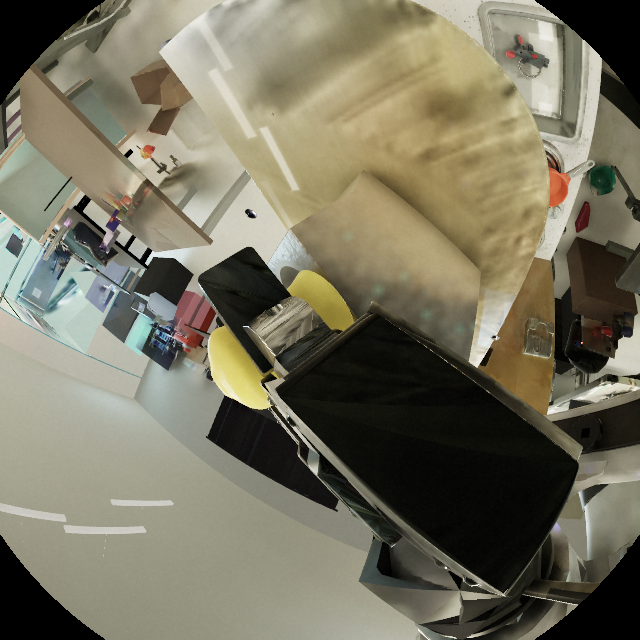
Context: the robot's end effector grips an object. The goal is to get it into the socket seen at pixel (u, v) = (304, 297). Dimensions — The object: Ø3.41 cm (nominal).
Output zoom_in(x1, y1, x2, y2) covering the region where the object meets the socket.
zoom_in(140, 110, 480, 450)
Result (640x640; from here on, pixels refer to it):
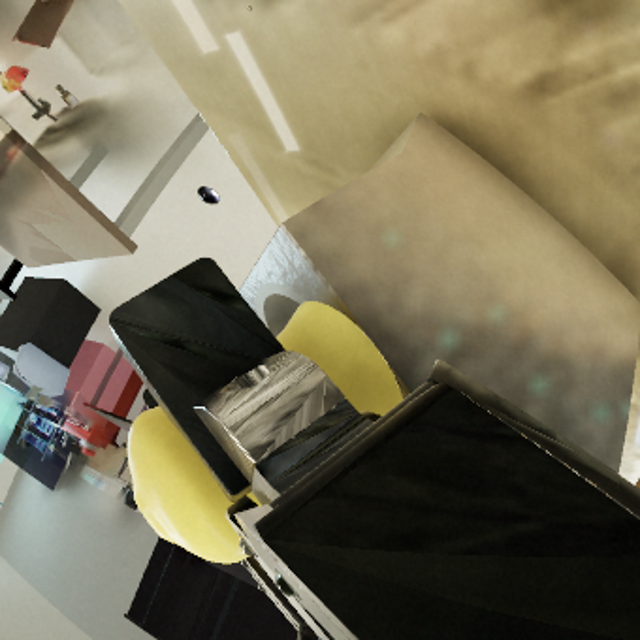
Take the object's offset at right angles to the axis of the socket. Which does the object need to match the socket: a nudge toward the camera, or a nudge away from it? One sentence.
It needs a nudge away from the camera.
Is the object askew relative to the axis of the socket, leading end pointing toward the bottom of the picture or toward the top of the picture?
Down
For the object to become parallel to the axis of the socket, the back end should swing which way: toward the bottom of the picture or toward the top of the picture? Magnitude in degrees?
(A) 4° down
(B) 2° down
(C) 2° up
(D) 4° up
A
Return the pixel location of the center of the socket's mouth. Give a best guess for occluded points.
(309, 353)
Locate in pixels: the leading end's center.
(348, 372)
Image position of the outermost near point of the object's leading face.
(381, 350)
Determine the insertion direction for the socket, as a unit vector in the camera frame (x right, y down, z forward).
[0.71, -0.62, 0.35]
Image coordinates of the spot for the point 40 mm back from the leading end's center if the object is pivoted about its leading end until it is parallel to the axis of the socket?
(197, 502)
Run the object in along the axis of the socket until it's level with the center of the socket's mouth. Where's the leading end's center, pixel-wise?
(363, 360)
